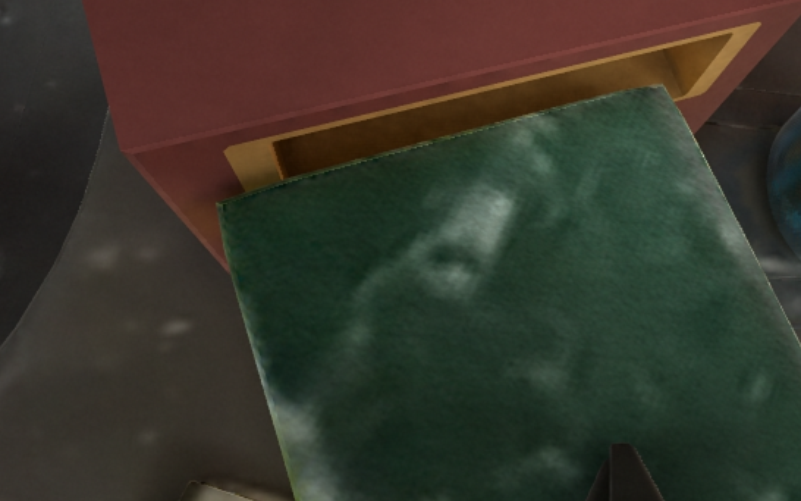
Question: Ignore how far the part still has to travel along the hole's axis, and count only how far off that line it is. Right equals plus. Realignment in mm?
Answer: 12 mm
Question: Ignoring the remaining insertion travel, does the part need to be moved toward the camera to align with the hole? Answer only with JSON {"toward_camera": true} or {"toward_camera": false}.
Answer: {"toward_camera": true}
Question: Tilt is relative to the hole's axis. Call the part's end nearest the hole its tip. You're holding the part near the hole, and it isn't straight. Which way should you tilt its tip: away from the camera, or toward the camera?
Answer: toward
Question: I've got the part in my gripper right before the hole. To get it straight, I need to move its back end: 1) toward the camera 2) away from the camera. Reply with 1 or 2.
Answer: 2
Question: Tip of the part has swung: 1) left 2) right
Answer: 1
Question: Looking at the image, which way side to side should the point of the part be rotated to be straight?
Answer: Right
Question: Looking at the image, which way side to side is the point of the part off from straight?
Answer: Left
